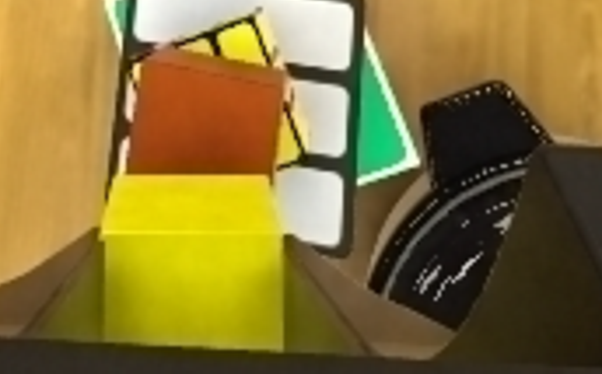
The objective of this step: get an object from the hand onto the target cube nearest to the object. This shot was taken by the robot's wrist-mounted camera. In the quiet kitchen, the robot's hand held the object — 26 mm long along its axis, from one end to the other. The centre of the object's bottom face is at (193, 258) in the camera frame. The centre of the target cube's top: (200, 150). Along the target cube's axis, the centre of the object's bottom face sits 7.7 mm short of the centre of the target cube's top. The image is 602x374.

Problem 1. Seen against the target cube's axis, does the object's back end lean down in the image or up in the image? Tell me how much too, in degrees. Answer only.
down, 5 degrees
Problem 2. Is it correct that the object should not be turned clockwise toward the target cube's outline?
No
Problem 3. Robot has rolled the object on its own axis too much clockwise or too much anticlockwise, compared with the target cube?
anticlockwise
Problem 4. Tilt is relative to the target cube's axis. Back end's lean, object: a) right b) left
a
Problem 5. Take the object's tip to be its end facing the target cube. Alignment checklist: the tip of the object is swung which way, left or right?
left
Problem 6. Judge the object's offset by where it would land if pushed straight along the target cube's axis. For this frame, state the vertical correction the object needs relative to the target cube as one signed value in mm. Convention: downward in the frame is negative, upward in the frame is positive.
+15 mm
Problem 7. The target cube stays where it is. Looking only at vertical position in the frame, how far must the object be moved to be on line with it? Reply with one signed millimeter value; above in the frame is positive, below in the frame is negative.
+15 mm
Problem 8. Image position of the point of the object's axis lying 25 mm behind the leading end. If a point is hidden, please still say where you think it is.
(193, 332)
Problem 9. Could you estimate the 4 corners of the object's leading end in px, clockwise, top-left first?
(113, 174), (268, 173), (276, 347), (116, 346)
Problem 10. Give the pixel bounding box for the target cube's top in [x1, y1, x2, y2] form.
[116, 57, 283, 249]
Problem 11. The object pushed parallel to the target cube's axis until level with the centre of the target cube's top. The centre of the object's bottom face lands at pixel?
(199, 244)
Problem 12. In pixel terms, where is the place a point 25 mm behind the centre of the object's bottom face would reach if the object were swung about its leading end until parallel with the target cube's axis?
(168, 315)
